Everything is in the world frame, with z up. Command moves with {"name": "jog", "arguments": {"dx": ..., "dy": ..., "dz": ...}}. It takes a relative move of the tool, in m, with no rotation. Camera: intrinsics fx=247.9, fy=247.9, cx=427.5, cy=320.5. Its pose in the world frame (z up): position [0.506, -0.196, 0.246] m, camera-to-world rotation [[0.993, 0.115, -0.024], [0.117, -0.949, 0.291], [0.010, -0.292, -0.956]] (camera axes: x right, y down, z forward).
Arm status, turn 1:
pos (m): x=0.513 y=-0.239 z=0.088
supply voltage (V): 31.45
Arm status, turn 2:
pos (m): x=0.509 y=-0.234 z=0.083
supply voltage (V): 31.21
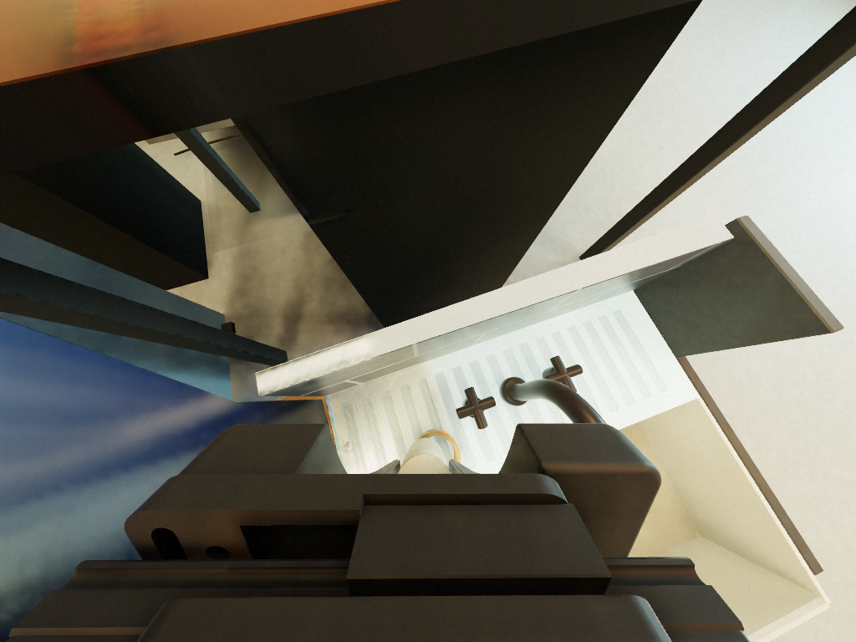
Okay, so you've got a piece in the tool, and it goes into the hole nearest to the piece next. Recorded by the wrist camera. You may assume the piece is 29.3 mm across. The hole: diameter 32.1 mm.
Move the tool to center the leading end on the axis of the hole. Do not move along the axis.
{"name": "jog", "arguments": {"dx": 0.010, "dy": 0.000, "dz": 0.000}}

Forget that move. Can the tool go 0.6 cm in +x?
{"name": "jog", "arguments": {"dx": 0.006, "dy": 0.000, "dz": 0.000}}
